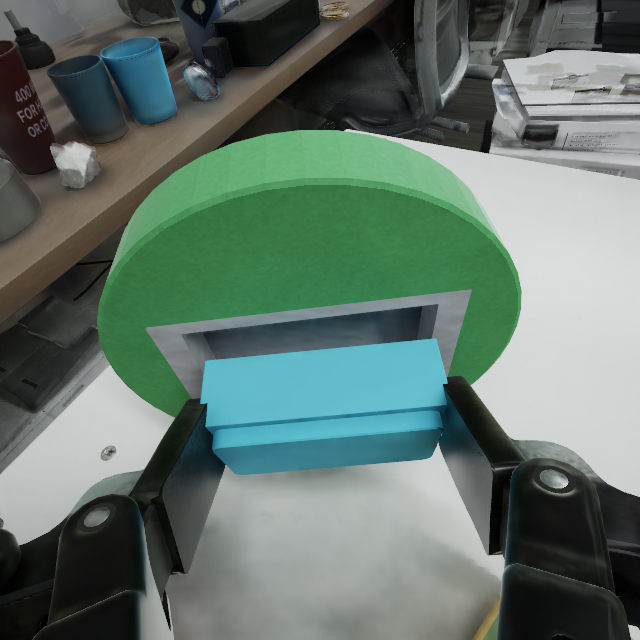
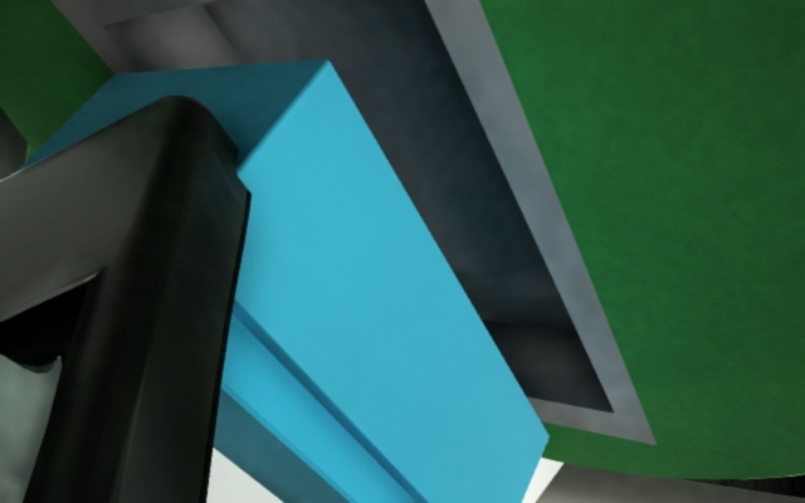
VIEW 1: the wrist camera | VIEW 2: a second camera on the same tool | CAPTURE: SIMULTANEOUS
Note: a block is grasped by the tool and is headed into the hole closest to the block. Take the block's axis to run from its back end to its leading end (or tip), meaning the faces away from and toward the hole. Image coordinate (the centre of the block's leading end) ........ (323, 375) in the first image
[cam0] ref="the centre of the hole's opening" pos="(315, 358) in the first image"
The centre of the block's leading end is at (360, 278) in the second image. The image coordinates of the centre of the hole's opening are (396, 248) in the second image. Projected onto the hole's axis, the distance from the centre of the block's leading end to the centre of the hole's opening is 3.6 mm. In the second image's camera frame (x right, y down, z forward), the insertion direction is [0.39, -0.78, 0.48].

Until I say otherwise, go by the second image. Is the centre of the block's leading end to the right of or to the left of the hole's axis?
Left
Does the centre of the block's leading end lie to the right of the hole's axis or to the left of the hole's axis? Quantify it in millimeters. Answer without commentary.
Left, 2.2 mm
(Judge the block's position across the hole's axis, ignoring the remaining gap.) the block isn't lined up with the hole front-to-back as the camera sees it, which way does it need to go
forward, toward the camera
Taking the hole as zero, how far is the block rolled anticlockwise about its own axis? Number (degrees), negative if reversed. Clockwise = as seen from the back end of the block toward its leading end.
0.5
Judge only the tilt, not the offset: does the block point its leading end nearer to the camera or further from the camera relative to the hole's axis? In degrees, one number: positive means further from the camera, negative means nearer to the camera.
-2.0
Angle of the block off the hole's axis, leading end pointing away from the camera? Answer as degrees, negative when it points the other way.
-2.0
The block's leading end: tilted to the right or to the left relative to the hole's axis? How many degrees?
Right, 4.5 degrees
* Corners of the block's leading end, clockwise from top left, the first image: (204, 360), (436, 338), (423, 388), (234, 406)
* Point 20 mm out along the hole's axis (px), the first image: (321, 419)
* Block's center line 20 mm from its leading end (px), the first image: (328, 440)
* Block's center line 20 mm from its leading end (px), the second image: (269, 421)
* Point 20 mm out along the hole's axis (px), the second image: (321, 397)
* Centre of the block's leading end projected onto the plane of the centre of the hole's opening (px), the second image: (372, 255)
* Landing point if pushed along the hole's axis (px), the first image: (322, 366)
